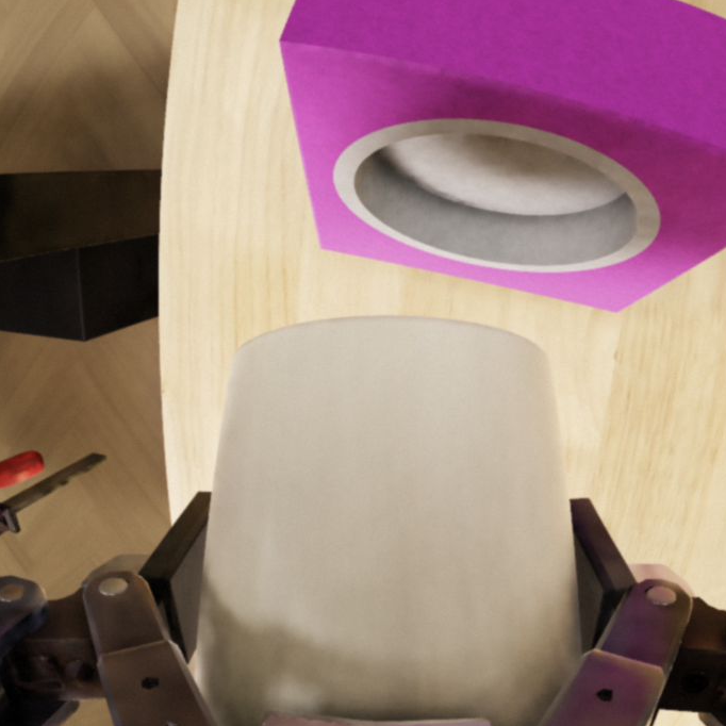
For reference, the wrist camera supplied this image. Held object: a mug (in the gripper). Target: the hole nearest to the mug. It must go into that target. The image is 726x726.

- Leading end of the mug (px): (391, 367)
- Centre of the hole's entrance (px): (494, 212)
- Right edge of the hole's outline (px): (630, 241)
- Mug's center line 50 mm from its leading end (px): (390, 601)
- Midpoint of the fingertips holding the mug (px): (392, 517)
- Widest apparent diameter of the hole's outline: 287 px
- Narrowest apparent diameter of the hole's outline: 124 px
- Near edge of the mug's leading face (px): (384, 311)
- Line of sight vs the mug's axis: 75°
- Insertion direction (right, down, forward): [0.19, -0.96, 0.20]
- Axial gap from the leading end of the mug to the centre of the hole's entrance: 45.7 mm
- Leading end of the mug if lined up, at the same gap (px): (464, 388)
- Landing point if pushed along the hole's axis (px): (429, 180)

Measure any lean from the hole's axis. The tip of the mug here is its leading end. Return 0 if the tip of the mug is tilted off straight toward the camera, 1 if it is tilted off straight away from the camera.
1

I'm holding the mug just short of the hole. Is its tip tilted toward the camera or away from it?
Away from the camera.

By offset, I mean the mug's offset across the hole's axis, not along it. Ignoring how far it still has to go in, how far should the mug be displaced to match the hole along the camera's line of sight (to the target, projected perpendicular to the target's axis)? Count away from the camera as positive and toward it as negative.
+11.1 mm

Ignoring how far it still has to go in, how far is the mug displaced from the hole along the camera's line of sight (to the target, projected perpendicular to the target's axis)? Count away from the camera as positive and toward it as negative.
-11.1 mm
